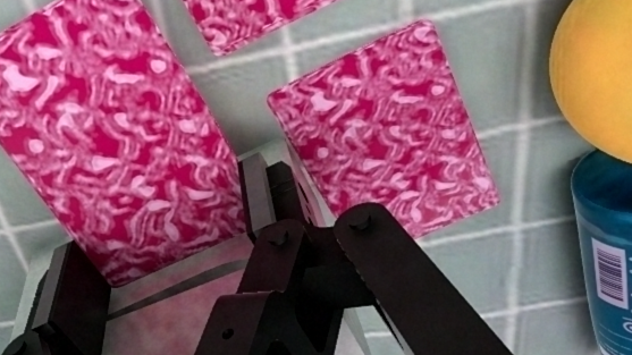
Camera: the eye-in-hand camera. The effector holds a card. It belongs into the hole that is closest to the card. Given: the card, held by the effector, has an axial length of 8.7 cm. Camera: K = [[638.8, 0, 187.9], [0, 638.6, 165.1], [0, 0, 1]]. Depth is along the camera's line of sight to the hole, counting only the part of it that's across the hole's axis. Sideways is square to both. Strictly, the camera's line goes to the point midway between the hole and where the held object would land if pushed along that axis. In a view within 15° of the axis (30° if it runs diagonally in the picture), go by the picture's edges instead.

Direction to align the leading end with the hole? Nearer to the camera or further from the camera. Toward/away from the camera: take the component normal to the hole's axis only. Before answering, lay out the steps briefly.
Leading end at [191, 256], hole at [159, 295]
Gap along the axis ≈ 0.3 mm
Pushed straight in, it lands at [192, 257]
Its miss has a component of 10.1 px further from the camera
Scale that way ≈ 1.96 px/mm
Offset = 10.1 / 1.96 = 5.2 mm
Final answer: nearer
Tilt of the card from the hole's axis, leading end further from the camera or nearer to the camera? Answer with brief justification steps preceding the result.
If it were straight, the card would be seen about 54° from end-on
It's seen about 57° from end-on
Its back end leans 57 - 54 = 3° further from the camera, so its leading end points nearer to the camera
Final answer: nearer
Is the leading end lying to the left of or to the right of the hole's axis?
right
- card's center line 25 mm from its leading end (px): [150, 197]
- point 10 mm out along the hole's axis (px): [142, 273]
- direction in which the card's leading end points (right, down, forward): [0.48, 0.76, 0.43]
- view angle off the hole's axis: 53°
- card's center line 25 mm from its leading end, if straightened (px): [151, 200]
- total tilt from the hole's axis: 4°
